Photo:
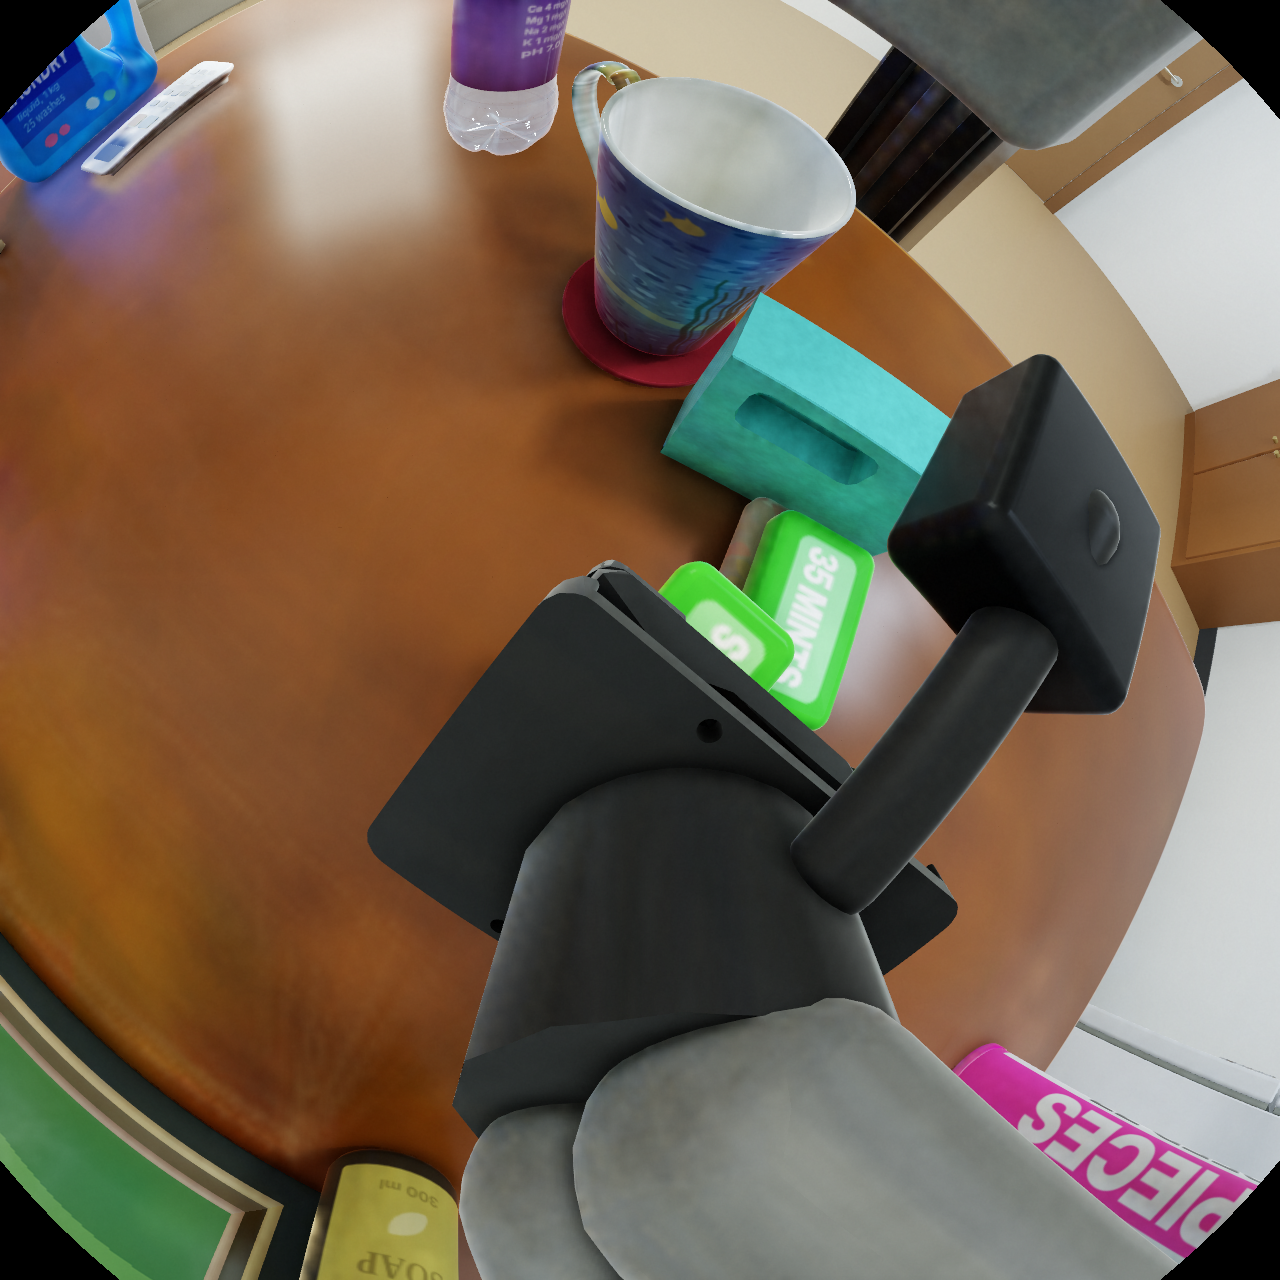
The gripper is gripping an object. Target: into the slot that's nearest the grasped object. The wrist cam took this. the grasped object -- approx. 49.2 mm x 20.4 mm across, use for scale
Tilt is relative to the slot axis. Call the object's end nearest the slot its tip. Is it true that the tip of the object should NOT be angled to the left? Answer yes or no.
no
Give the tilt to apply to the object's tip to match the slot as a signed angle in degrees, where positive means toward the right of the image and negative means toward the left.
-18°
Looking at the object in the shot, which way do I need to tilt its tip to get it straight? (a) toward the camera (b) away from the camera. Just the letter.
b
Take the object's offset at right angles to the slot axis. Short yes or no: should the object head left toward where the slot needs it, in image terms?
No
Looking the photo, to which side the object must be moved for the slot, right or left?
Right
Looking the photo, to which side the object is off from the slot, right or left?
Left
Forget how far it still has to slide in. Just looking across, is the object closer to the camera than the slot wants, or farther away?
farther away
